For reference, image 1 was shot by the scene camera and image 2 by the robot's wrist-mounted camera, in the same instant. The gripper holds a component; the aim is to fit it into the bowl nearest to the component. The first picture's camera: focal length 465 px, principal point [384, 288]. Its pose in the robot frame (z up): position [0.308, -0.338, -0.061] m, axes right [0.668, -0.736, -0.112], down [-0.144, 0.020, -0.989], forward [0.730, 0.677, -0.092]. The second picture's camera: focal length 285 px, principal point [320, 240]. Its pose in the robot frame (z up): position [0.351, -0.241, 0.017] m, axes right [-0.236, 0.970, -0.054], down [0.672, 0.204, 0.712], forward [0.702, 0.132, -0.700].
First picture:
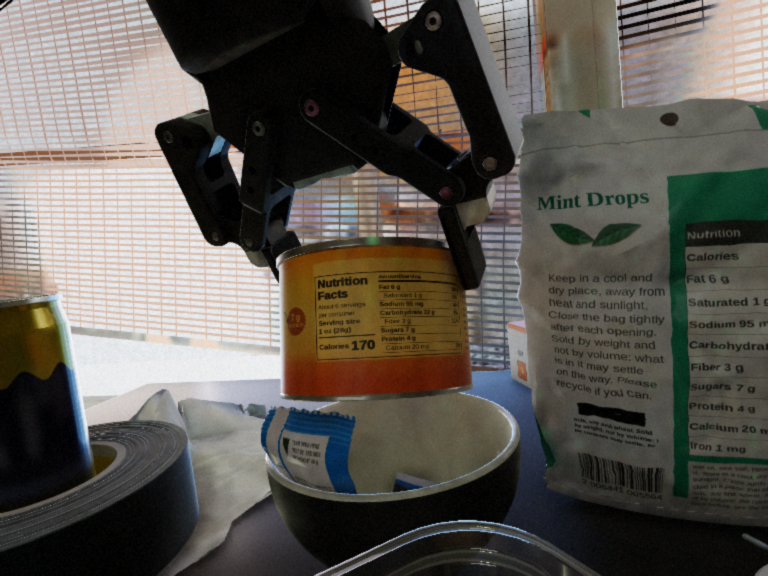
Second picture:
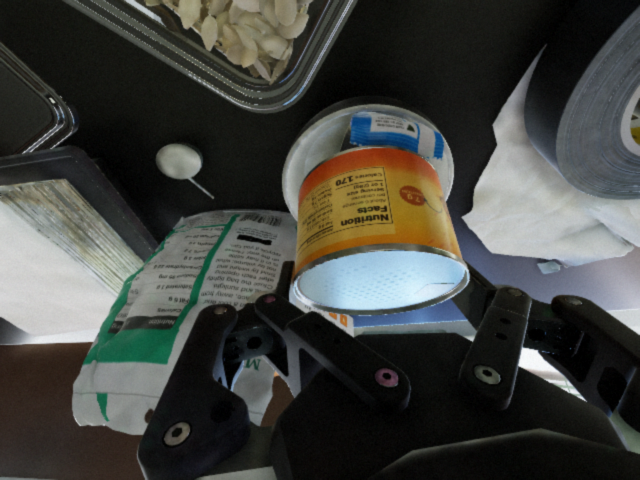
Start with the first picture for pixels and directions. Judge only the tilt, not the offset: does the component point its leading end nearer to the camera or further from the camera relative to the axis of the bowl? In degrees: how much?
nearer, 13 degrees
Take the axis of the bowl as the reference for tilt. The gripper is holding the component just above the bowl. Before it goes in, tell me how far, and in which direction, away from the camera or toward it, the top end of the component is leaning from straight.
13 degrees, away from the camera
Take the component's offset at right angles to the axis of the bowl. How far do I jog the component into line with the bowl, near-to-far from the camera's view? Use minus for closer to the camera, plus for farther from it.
+10 mm
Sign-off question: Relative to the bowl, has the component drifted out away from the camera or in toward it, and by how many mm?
In toward the camera, 10 mm
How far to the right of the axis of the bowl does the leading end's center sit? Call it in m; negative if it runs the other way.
-0.004
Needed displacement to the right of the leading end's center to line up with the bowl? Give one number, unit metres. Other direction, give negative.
+0.004
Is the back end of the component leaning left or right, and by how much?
Right, 4°
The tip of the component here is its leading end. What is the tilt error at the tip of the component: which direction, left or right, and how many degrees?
Left, 4°
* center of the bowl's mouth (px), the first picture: [391, 429]
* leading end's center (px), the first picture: [377, 391]
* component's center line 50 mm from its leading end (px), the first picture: [372, 280]
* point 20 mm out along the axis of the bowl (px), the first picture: [386, 388]
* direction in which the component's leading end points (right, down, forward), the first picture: [0.05, 0.99, -0.14]
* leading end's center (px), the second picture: [366, 199]
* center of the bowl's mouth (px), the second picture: [365, 192]
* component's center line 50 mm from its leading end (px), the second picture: [375, 274]
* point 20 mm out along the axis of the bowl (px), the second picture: [366, 210]
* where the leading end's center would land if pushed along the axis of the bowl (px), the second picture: [364, 178]
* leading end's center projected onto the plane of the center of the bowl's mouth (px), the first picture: [382, 439]
